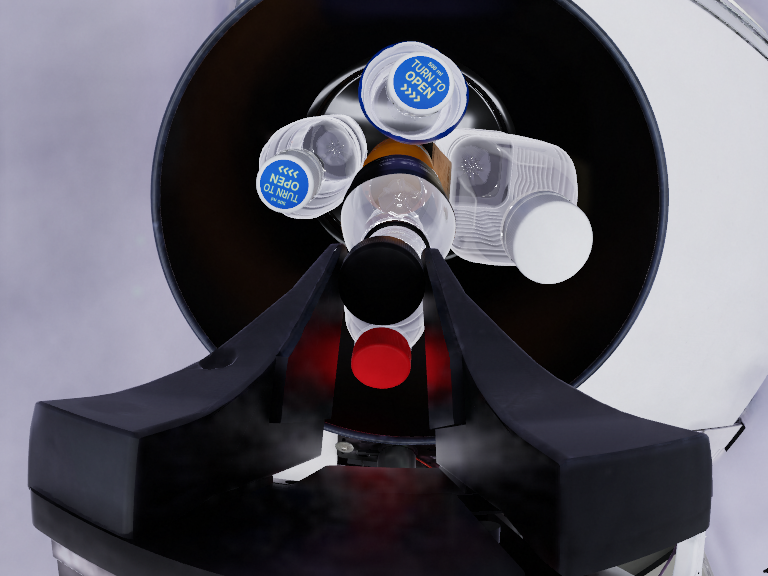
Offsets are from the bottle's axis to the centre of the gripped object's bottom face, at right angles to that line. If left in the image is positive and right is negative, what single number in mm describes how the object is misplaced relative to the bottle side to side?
+3.9 mm

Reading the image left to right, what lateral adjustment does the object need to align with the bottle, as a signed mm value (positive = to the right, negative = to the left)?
+3.9 mm

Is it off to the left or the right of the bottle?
left

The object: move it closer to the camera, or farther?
Farther

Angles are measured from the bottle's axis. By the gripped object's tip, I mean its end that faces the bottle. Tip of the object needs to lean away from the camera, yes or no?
No
